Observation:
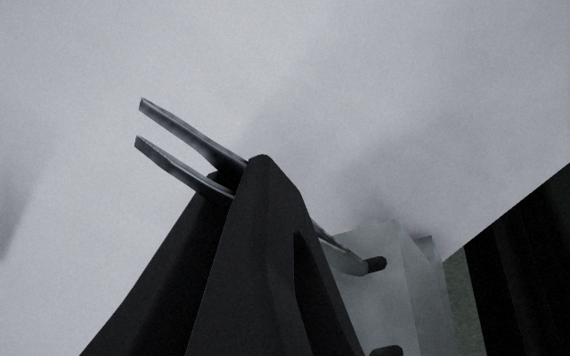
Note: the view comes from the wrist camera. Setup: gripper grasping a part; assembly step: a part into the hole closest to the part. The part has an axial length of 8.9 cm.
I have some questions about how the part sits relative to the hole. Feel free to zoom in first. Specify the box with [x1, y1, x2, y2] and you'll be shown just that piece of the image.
[310, 210, 410, 310]
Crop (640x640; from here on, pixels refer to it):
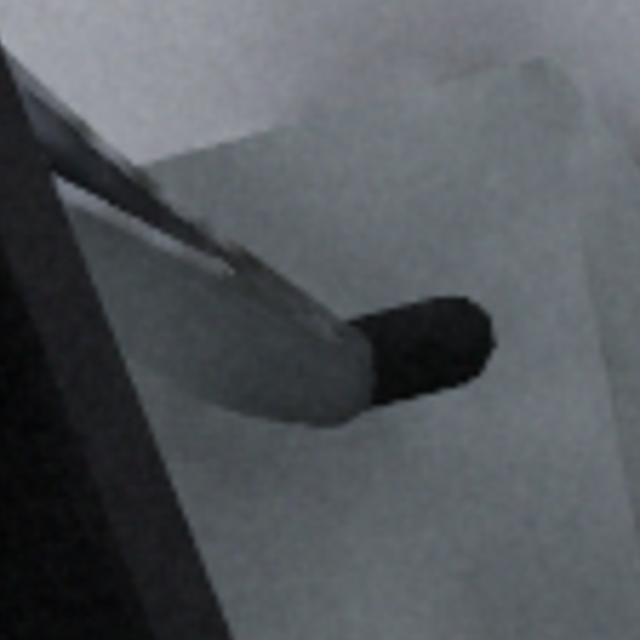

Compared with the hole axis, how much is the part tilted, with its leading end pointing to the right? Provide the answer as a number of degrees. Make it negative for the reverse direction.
2.7

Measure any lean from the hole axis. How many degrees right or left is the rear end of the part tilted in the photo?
2.7° left.

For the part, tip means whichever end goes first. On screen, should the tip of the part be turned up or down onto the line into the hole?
down

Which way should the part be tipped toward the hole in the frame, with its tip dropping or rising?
dropping

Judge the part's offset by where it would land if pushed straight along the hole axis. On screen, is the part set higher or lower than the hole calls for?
lower

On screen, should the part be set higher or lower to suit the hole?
higher

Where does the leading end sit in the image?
(334, 406)

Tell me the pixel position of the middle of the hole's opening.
(392, 355)

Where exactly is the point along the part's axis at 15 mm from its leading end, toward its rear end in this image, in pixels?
(185, 305)

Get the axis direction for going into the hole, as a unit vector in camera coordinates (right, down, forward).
[0.42, 0.41, 0.81]

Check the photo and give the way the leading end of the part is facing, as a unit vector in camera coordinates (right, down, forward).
[0.46, 0.37, 0.80]

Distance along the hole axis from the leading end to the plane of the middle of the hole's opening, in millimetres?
1 mm

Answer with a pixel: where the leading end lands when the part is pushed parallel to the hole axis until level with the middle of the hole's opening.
(343, 414)

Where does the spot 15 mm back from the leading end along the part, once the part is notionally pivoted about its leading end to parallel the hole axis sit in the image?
(203, 289)
